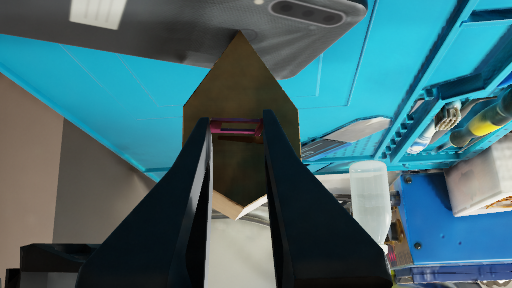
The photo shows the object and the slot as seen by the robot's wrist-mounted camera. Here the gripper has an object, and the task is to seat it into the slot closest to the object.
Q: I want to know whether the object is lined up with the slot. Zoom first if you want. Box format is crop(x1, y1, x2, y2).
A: crop(160, 60, 280, 180)
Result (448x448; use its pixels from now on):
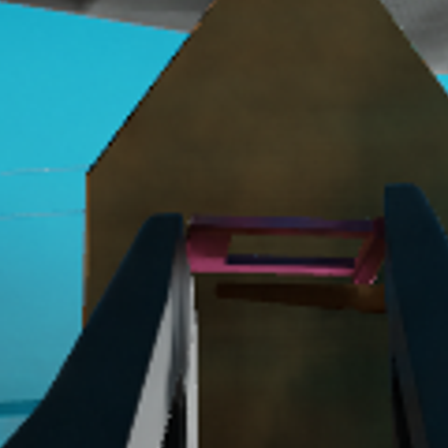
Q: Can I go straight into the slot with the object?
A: Not yet. Shift the object 3.9 mm right and 2.7 mm farther from the camera. Then slide it straight in.
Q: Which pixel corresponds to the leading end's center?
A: (276, 273)
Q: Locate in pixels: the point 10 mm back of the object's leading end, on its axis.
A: (290, 237)
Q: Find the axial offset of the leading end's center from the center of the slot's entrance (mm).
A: 11.1
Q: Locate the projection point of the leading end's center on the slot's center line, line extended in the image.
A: (323, 263)
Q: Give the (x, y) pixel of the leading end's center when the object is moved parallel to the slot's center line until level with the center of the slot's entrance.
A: (265, 308)
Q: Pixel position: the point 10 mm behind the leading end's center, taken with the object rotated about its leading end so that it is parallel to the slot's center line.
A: (288, 238)
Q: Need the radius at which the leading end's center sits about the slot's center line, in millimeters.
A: 4.8
